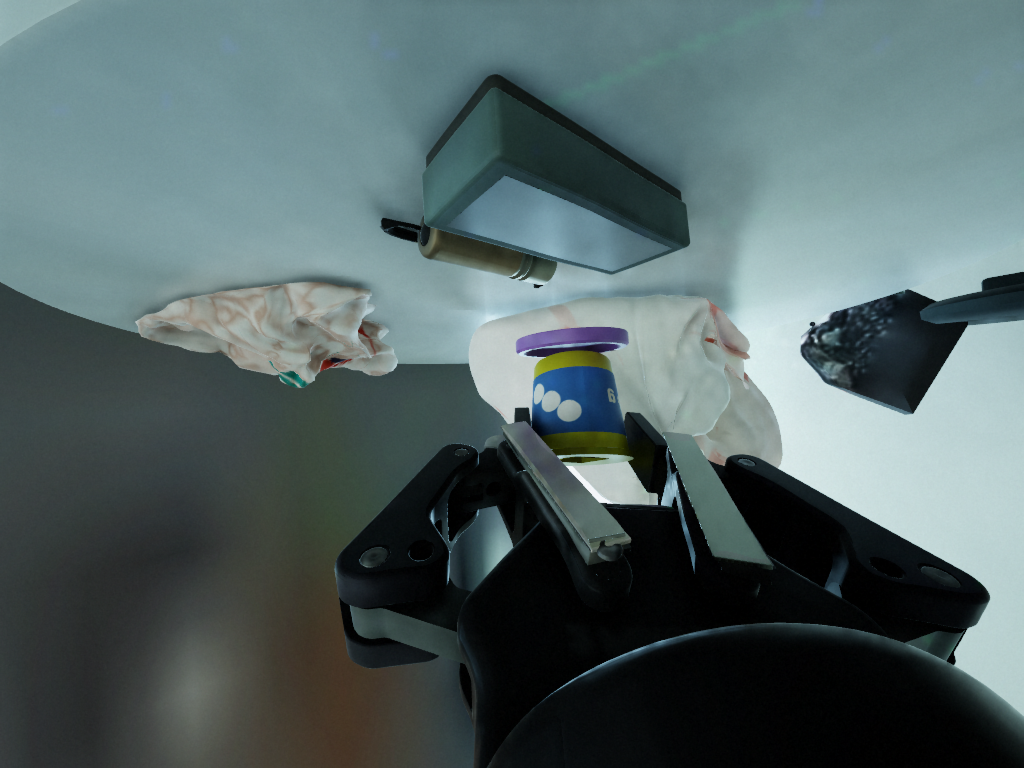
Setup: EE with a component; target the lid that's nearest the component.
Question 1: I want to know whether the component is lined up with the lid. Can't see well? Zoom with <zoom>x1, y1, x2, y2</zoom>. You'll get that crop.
<zoom>470, 320, 660, 510</zoom>
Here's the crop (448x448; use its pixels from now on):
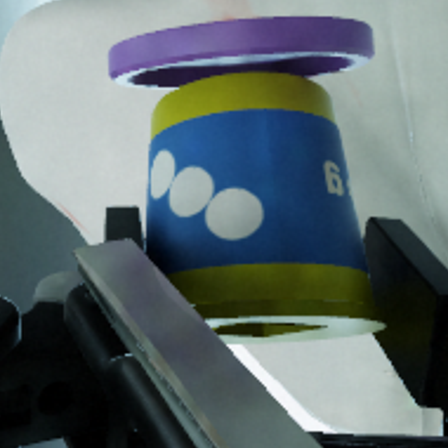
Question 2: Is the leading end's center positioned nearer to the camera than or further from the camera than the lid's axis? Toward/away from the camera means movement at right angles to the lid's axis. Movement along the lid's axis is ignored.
Further
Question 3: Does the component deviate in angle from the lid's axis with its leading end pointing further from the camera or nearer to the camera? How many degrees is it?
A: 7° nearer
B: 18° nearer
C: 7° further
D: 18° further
D
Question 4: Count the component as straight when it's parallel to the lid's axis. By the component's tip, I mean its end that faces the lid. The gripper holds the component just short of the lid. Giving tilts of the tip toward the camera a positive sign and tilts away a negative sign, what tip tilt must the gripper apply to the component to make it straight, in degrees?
+18°
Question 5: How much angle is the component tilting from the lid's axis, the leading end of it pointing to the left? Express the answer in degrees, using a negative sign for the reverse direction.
+1
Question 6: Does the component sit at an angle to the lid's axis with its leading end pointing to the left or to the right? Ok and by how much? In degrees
1° left
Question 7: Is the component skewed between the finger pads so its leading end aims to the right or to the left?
Left
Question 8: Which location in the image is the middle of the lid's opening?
[237, 72]
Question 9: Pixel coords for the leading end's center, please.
[239, 107]
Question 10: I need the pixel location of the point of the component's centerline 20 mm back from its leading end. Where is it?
[246, 197]
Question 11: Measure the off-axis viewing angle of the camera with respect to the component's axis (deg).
68
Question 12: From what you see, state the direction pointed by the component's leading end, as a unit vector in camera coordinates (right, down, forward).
[-0.01, -0.94, 0.33]
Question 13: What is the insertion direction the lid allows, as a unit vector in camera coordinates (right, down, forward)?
[-0.05, -1.00, 0.03]
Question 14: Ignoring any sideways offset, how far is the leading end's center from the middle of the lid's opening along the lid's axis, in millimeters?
6.0 mm
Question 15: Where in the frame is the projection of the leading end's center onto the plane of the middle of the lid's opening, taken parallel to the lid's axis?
[238, 79]
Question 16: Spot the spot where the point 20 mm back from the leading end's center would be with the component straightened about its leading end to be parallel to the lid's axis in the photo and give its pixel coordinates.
[245, 201]
